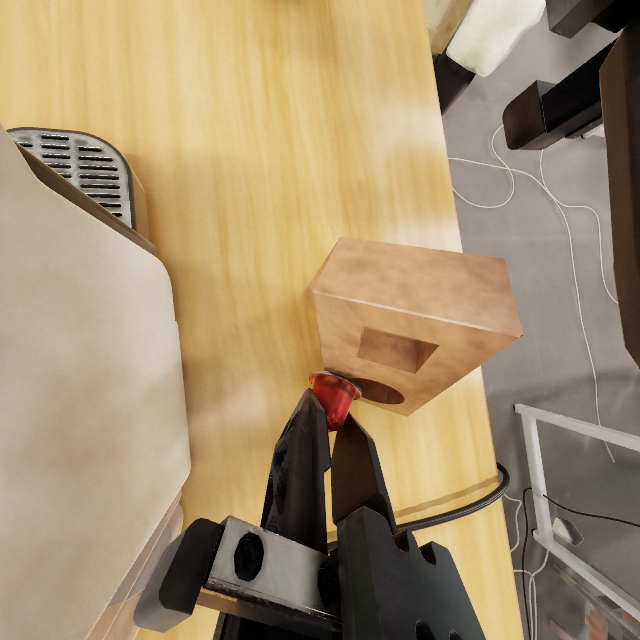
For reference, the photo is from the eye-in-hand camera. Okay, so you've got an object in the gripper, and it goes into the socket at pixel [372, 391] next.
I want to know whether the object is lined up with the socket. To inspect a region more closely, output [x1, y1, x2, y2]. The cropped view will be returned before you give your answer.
[250, 290, 440, 480]
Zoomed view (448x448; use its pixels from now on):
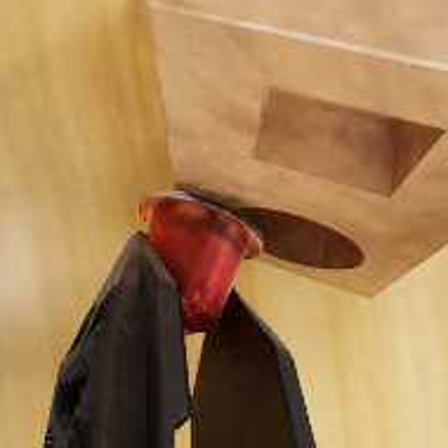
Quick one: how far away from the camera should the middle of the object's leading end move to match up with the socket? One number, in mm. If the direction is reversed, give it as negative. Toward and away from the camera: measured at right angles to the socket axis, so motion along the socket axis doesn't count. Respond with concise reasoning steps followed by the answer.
Leading end at (199, 224), socket at (288, 240)
Gap along the axis ≈ 3.7 mm
Pushed straight in, it lands at (203, 212)
Its miss has a component of 0.6 px farther from the camera
Scale that way ≈ 1.16 px/mm
Offset = 0.6 / 1.16 = 0.5 mm
So: -0.5
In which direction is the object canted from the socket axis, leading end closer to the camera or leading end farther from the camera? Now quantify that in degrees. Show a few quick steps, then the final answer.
If it were straight, the object would be seen about 73° from end-on
It's seen about 67° from end-on
Its rear end leans 73 - 67 = 6° closer to the camera, so its leading end points farther from the camera
So: 6° farther
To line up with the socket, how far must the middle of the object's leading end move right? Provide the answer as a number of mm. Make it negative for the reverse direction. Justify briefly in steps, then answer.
Leading end at (199, 224), socket at (288, 240)
Gap along the axis ≈ 3.7 mm
Pushed straight in, it lands at (203, 212)
Its miss has a component of 89.5 px left
Scale that way ≈ 3.65 px/mm
Offset = 89.5 / 3.65 = 24.5 mm
So: 24.5
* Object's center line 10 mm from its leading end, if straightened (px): (188, 259)
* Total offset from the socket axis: 24.5 mm
